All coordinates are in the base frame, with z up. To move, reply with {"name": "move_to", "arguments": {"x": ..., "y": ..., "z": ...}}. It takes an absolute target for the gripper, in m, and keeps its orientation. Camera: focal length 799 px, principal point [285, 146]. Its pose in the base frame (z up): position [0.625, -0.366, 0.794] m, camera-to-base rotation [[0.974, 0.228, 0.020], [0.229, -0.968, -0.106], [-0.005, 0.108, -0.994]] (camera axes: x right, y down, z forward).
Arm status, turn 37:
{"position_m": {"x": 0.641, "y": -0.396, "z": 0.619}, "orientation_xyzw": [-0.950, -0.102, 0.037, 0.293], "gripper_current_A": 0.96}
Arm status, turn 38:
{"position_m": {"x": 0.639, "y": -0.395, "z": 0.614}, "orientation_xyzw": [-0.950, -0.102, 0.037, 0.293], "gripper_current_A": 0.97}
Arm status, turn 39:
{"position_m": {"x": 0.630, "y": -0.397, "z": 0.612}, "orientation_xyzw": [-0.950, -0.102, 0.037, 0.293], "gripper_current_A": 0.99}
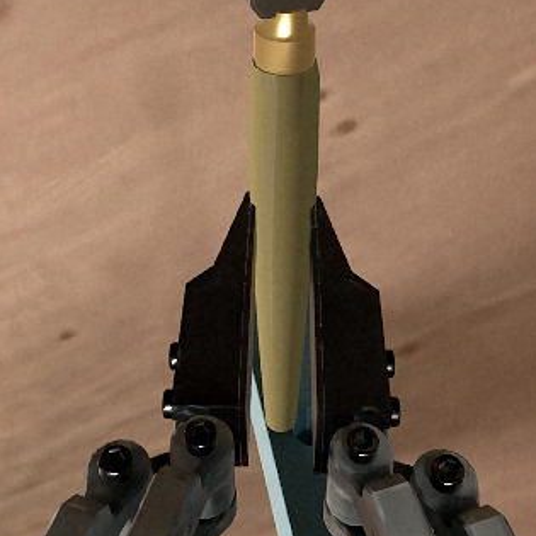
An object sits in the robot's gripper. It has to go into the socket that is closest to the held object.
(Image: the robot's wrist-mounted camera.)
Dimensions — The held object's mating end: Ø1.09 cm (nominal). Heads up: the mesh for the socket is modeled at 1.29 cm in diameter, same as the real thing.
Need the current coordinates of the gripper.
{"x": 0.630, "y": -0.397, "z": 0.612}
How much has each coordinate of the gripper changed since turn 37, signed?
{"x": -0.011, "y": -0.001, "z": -0.007}
